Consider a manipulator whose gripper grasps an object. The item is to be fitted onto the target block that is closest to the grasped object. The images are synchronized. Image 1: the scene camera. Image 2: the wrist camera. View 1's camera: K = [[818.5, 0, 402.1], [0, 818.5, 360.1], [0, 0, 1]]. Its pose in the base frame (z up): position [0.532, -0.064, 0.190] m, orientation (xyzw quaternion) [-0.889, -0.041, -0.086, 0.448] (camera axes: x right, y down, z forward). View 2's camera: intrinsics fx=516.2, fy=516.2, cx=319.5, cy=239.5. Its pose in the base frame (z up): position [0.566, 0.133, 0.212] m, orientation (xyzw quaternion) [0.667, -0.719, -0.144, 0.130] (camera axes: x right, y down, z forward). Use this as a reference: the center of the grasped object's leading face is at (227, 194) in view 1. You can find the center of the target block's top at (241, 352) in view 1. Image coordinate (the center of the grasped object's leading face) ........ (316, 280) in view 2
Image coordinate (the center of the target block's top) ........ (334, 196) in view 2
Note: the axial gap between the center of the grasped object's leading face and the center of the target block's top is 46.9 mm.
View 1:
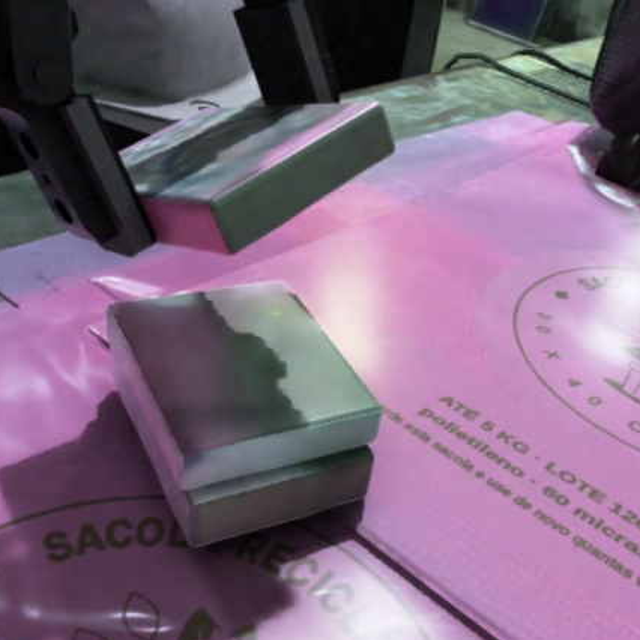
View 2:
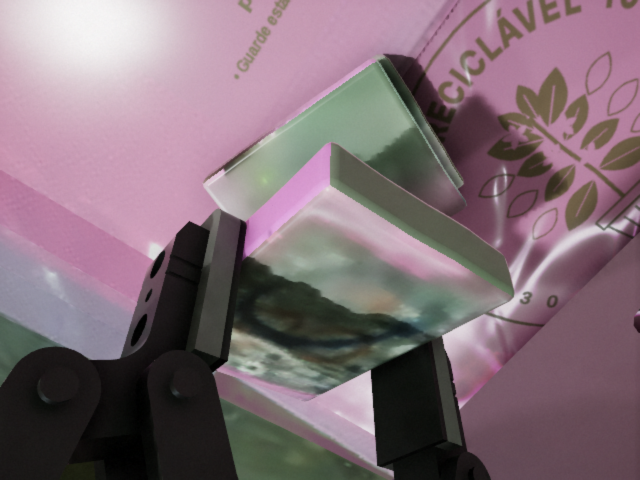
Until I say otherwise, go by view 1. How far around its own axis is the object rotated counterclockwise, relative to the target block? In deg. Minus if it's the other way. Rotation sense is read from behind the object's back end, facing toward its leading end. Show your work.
Across its leading end, its midline runs from (142, 244) to (301, 150)
Matched to the target block, that would run from (131, 239) to (316, 152)
So it's rolled about 16° counterclockwise
Answer: 16
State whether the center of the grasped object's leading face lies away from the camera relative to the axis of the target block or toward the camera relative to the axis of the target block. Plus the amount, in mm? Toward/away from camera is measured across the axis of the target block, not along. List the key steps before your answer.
View 1: leading end at (227, 194), target block at (241, 352)
View 2: leading end at (316, 280), target block at (334, 196)
Let g be the gap along the axis, d the offset away from view 1's camera, and s the offset to the right in view 1
s ≈ -7.5 mm
In view 1 it looks 41.9 mm out along the axis: 0.8 g + 0.6 d + 0.01 s = 41.9
In view 2 it looks -6.6 mm across the axis (right is positive): -0.99 d - 0.11 s = -6.6
Solving: g = 46.8 mm, d = 7.5 mm
Answer: 7.5 mm away
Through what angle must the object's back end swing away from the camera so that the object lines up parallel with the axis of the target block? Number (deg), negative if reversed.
-8
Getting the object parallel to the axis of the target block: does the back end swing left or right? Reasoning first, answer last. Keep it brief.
Leading end at (227, 194)
10 mm back along its center line: (212, 159)
If it were straight, that would be at (229, 159)
The difference has a component of 17.7 px left
At about 3.94 px/mm, that's 17.7 / 3.94 = 4.5 mm
Its back end leans asin(4.5 / 10) = 27° that way, so its leading end points right
Answer: right
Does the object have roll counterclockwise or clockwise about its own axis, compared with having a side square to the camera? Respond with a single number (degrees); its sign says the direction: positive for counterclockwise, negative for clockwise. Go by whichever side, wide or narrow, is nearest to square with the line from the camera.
29
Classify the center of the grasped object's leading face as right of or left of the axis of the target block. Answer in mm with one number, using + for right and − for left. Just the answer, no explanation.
-7.5
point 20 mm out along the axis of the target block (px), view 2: (336, 215)
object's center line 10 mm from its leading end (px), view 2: (314, 312)
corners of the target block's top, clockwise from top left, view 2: (198, 184), (375, 56), (469, 207), (301, 310)
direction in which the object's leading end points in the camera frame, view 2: [0.04, -0.76, 0.64]
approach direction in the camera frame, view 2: [0.00, -0.38, 0.92]
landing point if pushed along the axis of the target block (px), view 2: (317, 219)
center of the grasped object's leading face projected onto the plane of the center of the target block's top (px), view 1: (217, 335)
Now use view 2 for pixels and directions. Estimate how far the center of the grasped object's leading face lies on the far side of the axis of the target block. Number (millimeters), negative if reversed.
8.6
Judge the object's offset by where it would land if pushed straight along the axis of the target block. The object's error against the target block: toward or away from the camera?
Away
